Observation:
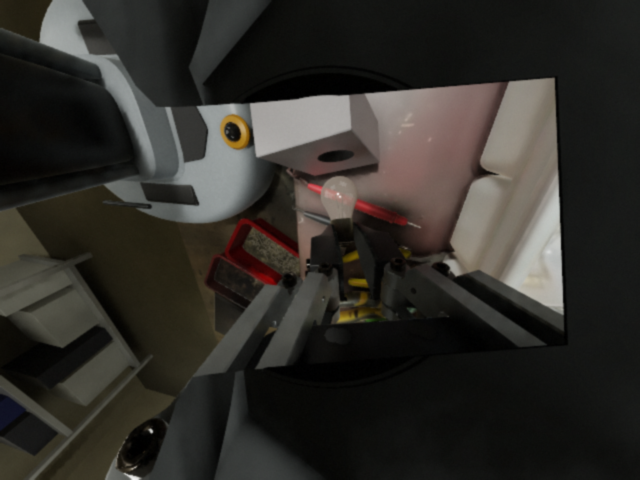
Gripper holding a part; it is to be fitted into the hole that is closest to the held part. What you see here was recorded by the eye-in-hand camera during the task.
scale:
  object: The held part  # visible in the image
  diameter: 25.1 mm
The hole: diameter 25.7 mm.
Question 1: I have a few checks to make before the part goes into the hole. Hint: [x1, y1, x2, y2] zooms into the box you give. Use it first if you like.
[240, 120, 400, 280]
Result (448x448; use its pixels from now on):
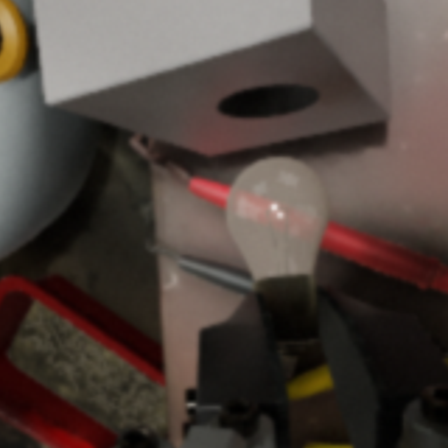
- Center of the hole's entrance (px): [268, 102]
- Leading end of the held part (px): [272, 160]
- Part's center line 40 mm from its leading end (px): [287, 323]
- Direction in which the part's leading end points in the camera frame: [-0.09, -1.00, 0.03]
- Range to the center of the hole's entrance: 15.0 cm
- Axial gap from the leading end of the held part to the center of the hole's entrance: 15.0 mm
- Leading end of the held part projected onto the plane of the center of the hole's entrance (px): [268, 96]
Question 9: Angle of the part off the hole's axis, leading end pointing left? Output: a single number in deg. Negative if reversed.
1
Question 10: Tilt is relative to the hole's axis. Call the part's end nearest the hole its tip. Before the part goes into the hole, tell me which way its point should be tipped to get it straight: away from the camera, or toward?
Toward
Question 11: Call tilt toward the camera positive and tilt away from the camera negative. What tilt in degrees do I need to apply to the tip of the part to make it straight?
+8°
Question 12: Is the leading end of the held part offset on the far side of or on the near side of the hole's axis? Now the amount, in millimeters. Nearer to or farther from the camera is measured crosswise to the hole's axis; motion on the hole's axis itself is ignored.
Unclear from this view: probably between 14.0 mm to the near side and 3.0 mm to the near side. A closer look or another angle would help.
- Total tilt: 8 degrees
